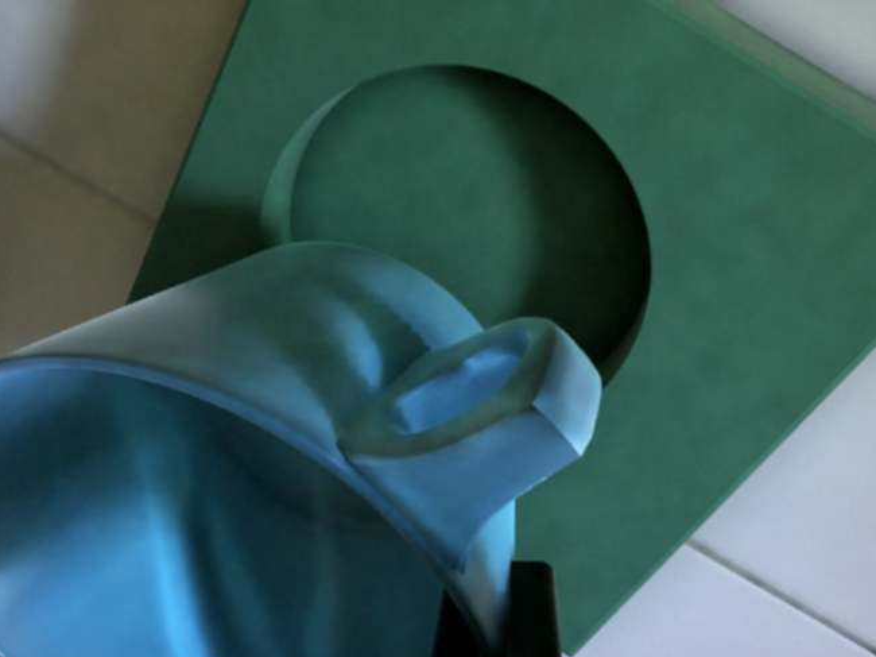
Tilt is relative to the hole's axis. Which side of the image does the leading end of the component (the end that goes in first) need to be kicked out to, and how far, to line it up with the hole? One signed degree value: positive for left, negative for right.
3.6°
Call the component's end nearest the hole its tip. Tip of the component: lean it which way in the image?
Left
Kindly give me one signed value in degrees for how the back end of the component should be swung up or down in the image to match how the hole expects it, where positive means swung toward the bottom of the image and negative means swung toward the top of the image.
-8.3°
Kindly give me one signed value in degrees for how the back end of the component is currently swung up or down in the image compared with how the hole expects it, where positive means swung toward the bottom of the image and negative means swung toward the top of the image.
+8.3°
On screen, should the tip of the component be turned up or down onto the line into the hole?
down
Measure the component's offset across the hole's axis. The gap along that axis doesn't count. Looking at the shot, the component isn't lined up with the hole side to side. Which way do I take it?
Right
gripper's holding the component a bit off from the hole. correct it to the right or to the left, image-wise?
to the right
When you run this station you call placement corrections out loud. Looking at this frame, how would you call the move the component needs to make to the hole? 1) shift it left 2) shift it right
2
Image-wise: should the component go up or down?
Up
